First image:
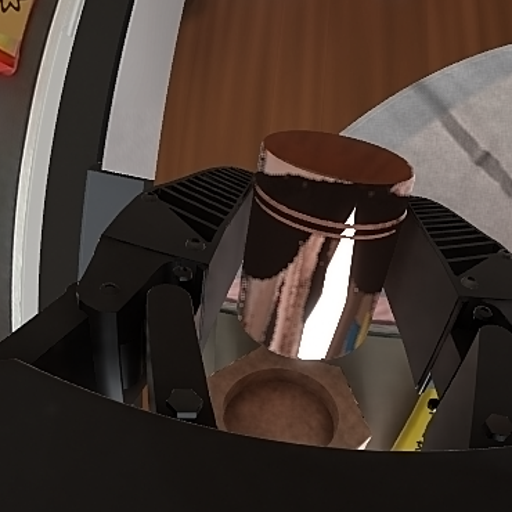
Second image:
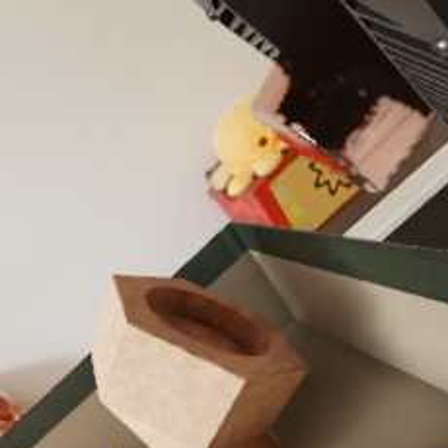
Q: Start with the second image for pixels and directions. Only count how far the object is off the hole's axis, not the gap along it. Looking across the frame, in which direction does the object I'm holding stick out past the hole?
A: To the right.
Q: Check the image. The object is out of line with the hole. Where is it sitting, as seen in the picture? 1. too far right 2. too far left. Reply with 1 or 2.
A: 1
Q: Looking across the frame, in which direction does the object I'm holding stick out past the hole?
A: To the right.
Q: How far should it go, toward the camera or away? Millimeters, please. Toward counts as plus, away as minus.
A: +3 mm
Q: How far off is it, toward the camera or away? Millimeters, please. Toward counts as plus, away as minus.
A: -3 mm
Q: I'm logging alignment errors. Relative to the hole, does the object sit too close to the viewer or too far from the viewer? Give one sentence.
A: It sits too far from the viewer.
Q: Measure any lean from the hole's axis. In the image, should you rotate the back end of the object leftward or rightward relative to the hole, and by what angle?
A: Leftward, 8°
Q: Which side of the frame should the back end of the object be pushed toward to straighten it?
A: Left
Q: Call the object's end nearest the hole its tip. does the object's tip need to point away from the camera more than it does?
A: yes
